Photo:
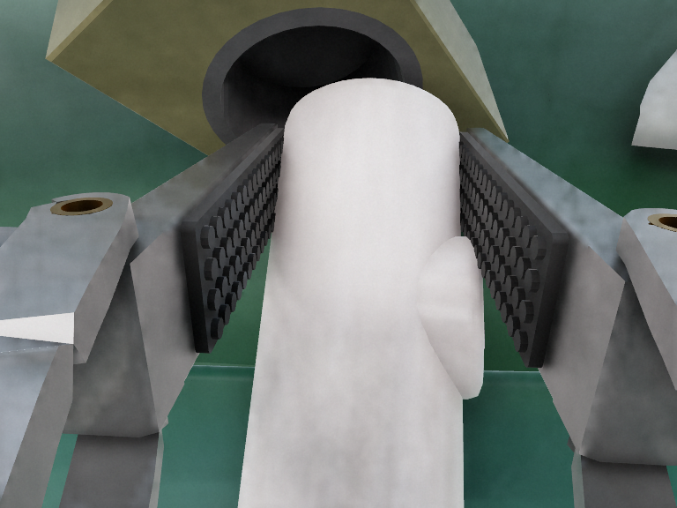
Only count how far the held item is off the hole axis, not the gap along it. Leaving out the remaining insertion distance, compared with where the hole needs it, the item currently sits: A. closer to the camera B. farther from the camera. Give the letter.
B

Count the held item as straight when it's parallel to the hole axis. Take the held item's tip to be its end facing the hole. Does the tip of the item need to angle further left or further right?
Further left

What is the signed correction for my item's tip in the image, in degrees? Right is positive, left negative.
-11°

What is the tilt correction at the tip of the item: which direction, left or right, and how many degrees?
Left, 11°

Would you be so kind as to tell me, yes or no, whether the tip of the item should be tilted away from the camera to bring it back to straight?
Yes

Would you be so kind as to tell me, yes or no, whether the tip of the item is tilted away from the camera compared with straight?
No

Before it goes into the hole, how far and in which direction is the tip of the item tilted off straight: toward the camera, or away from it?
7° toward the camera

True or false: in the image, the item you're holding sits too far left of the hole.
False

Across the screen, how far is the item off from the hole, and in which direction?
13.7 mm to the right

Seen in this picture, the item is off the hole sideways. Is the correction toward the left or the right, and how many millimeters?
Toward the left, 13.7 mm
